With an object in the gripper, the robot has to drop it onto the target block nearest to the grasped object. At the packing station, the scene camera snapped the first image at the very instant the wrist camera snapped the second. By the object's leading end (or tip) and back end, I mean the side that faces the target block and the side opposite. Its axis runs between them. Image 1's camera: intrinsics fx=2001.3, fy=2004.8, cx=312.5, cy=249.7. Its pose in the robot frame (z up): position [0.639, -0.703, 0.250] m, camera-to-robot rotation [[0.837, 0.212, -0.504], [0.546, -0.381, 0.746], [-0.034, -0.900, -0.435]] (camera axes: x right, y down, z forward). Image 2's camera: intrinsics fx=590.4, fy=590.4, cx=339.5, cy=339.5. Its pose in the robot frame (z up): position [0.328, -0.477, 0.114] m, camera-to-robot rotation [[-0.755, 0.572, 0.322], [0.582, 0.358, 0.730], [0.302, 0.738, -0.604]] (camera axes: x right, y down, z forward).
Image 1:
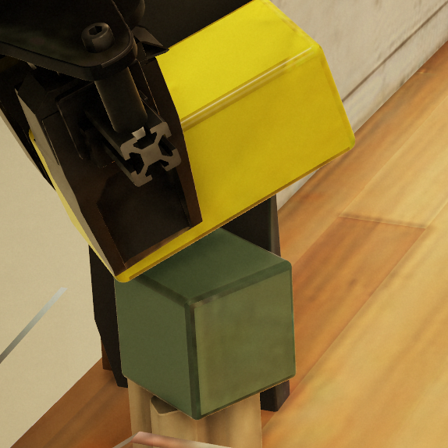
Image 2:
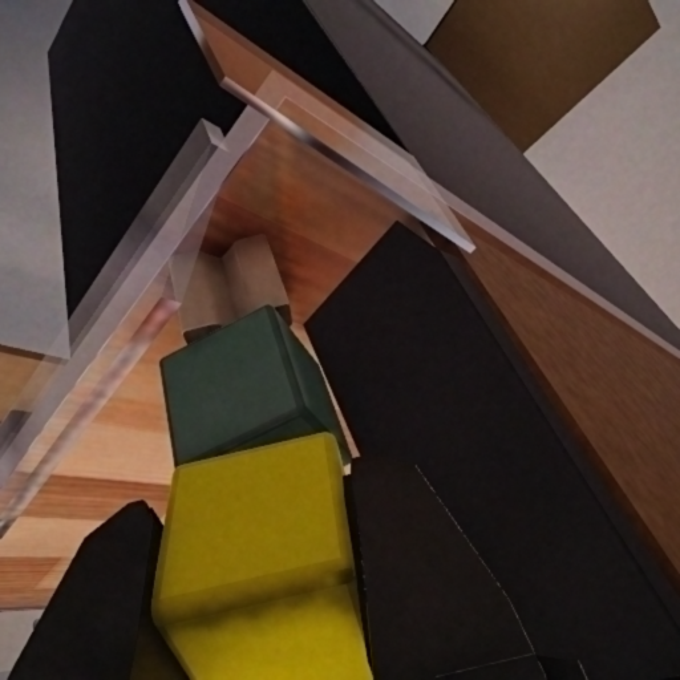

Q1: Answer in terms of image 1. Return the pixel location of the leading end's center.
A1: (215, 187)

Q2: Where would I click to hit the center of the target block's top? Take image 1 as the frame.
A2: (201, 260)

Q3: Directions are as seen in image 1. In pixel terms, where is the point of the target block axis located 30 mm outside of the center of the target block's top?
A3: (193, 135)

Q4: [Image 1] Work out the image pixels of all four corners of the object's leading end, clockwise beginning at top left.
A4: (72, 225), (301, 92), (360, 148), (122, 289)

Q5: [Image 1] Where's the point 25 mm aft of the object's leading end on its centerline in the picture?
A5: (178, 100)

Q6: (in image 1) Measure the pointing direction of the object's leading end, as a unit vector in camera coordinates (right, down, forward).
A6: [0.28, 0.72, 0.64]

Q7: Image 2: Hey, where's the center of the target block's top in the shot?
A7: (271, 468)

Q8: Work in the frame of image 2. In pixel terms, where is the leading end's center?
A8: (292, 554)

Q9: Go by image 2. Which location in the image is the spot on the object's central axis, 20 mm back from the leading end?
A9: (298, 652)

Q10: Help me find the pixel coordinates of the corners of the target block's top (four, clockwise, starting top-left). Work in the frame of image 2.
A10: (171, 475), (305, 409), (356, 463), (244, 516)

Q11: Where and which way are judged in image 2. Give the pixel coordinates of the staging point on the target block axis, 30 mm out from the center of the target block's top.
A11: (310, 613)

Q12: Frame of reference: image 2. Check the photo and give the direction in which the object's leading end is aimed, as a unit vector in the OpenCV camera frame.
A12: [-0.12, -0.52, 0.84]

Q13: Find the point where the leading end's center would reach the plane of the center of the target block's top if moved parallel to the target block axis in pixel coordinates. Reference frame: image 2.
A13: (272, 477)

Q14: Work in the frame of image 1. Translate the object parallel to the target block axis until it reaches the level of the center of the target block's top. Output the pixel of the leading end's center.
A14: (219, 258)

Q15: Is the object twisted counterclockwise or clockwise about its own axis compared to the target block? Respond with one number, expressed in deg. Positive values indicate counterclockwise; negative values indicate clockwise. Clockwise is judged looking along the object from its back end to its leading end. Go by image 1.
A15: -14

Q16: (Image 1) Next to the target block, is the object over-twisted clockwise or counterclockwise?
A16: clockwise

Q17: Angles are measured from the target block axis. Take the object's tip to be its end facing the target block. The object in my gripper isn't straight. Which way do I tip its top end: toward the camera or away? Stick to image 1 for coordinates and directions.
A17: Away from the camera.

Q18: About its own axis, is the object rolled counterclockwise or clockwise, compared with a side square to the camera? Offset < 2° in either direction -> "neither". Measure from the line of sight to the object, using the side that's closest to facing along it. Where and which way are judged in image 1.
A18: counterclockwise

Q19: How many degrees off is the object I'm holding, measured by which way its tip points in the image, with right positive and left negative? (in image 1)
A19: 16°

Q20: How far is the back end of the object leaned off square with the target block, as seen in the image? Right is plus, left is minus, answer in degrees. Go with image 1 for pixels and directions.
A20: -16°

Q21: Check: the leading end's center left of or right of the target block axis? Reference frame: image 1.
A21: right

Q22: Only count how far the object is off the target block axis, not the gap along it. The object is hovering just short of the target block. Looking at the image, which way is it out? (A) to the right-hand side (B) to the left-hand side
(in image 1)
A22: A

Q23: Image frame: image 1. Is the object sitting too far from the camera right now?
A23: Yes

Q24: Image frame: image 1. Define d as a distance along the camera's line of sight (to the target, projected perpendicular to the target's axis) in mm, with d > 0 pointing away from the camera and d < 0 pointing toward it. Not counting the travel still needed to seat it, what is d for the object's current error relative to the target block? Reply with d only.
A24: 0.8

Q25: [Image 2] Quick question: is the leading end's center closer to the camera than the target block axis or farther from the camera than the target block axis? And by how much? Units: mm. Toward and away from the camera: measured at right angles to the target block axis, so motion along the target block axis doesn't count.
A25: farther, 4.1 mm

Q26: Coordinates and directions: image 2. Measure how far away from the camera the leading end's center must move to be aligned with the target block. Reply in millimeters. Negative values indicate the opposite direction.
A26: -4.1
